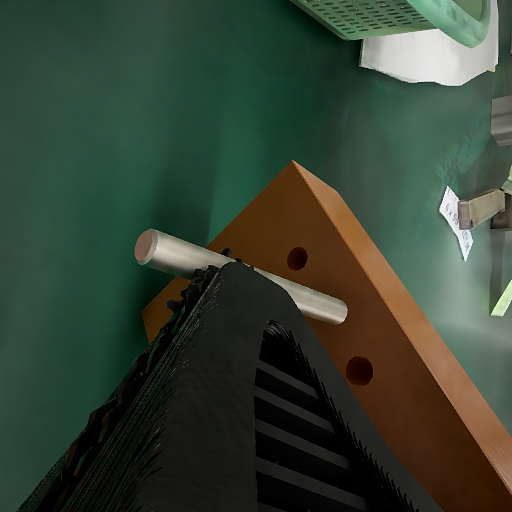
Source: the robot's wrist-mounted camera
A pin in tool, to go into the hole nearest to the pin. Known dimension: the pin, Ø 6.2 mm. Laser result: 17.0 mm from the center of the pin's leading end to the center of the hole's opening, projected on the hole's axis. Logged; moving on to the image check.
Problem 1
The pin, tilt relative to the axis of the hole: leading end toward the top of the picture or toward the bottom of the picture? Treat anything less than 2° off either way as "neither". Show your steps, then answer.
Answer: Leading end at (337, 312)
50 mm back along its center line: (168, 254)
If it were straight, that would be at (179, 260)
The difference has a component of 5.1 px toward the top of the picture
At about 6.09 px/mm, that's 5.1 / 6.09 = 0.8 mm
Its back end leans asin(0.8 / 50) = 1° that way, so its leading end points toward the bottom of the picture
Answer: neither
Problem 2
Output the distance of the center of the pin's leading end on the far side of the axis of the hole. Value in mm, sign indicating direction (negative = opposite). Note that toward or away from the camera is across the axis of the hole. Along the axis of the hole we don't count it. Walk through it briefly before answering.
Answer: Leading end at (337, 312), hole at (359, 371)
Gap along the axis ≈ 17.0 mm
Pushed straight in, it lands at (370, 323)
Its miss has a component of 1.6 px to the near side
Scale that way ≈ 3.44 px/mm
Offset = 1.6 / 3.44 = 0.5 mm
Answer: -0.5
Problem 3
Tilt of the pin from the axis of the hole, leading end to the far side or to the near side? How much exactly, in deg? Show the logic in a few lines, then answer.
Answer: If it were straight, the pin would be seen about 32° from end-on
It's seen about 36° from end-on
Its back end leans 36 - 32 = 4° to the far side, so its leading end points to the near side
Answer: 4° to the near side
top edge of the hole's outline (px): (362, 356)
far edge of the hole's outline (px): (346, 367)
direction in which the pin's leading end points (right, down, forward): [0.69, 0.28, 0.67]
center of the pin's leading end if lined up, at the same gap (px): (325, 366)
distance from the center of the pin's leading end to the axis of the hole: 13.1 mm
